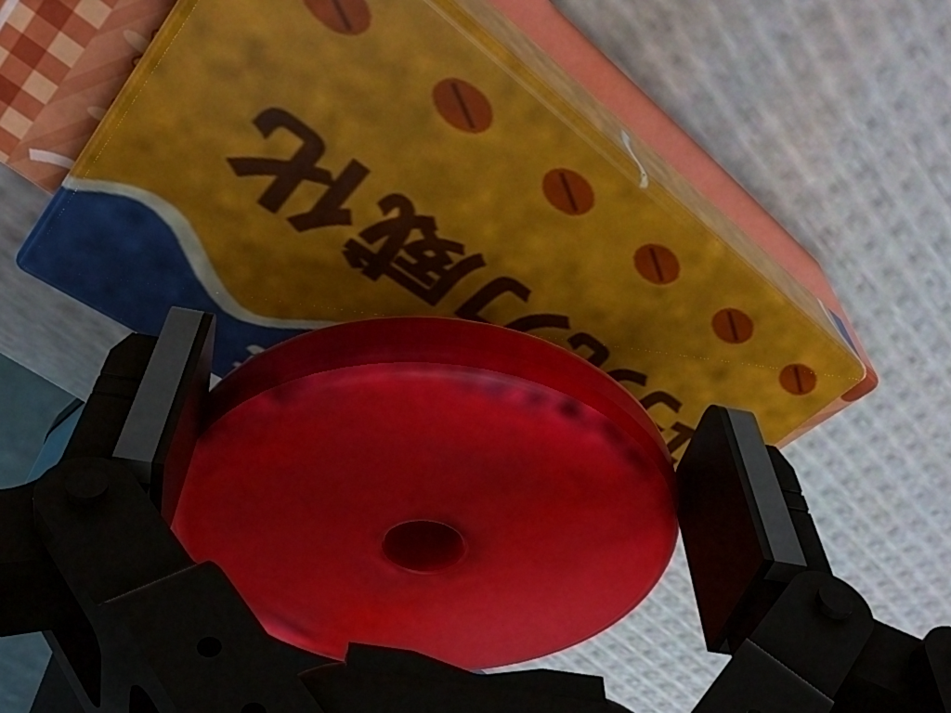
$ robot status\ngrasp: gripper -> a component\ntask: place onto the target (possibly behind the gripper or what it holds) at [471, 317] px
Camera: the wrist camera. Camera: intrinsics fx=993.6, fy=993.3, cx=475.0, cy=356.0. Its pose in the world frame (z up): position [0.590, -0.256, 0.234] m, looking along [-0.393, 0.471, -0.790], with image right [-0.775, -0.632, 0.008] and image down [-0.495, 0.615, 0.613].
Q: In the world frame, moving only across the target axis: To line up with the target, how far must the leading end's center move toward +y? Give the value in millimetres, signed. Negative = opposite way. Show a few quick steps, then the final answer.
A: Move to the right ≈ 8.2 mm, along [-0.79, -0.61, 0.00]
Move further from the camera ≈ -24.4 mm, along [-0.61, 0.79, 0.00]
y: 8.2 × -0.61 + -24.4 × 0.79 = -24.3 mm
Answer: -24.3
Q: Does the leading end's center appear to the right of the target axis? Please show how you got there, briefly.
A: Leading end at (426, 492), target at (471, 317)
Gap along the axis ≈ 24.6 mm
Pushed straight on, it lands at (430, 409)
Its miss has a component of 39.6 px to the left
Scale that way ≈ 4.84 px/mm
Offset = 39.6 / 4.84 = 8.2 mm
Answer: No
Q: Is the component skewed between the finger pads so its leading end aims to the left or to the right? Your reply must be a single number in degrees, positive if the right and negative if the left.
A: 0
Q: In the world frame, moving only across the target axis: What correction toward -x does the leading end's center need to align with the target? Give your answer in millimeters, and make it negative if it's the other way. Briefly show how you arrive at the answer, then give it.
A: Move to the right ≈ 8.2 mm, along [-0.79, -0.61, 0.00]
Move further from the camera ≈ -24.4 mm, along [-0.61, 0.79, 0.00]
x: 8.2 × -0.79 + -24.4 × -0.61 = 8.4 mm
Answer: -8.4
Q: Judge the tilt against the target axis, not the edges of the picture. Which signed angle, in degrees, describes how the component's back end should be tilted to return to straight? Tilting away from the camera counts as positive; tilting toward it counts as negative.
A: -5°
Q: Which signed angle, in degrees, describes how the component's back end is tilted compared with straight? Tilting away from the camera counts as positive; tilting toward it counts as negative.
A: +5°
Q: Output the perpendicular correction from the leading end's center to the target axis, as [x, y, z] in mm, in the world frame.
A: [8.4, -24.4, 0.0]
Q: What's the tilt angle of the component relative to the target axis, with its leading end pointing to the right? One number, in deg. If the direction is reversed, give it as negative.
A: 1
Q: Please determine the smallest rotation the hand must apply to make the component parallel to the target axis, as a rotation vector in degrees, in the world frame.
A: [5, 2, 0]
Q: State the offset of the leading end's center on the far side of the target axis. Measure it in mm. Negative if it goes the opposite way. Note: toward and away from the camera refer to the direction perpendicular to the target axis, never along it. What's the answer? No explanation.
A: 24.4
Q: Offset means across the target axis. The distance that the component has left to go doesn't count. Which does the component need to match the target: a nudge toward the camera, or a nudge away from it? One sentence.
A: It needs a nudge toward the camera.
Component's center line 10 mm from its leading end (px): (424, 534)
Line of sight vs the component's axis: 51°
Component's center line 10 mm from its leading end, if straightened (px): (425, 531)
